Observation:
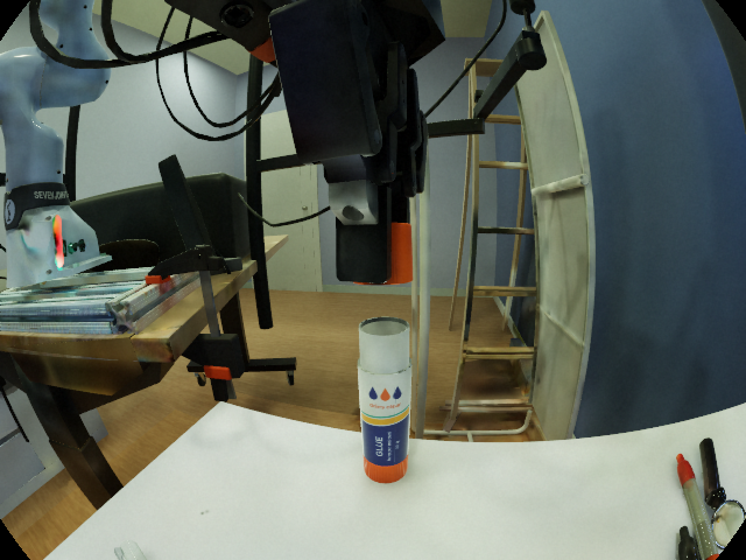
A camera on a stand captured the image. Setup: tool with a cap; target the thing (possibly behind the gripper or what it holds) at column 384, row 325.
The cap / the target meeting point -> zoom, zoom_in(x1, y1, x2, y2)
zoom_in(350, 250, 470, 370)
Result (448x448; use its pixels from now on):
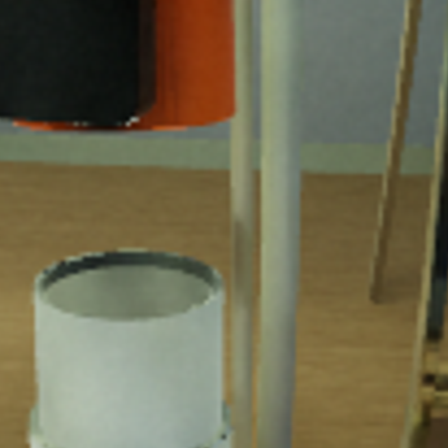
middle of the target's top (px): [128, 282]
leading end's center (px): [122, 116]
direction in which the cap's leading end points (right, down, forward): [0.03, 0.99, 0.12]
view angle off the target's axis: 68°
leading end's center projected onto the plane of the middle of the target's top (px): [125, 283]

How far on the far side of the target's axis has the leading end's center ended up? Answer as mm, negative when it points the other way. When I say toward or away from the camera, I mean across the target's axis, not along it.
0

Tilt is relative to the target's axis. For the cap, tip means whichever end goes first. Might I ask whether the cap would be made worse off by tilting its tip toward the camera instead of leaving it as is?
Yes

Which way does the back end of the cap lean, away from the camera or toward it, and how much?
Away from the camera, 6 degrees.
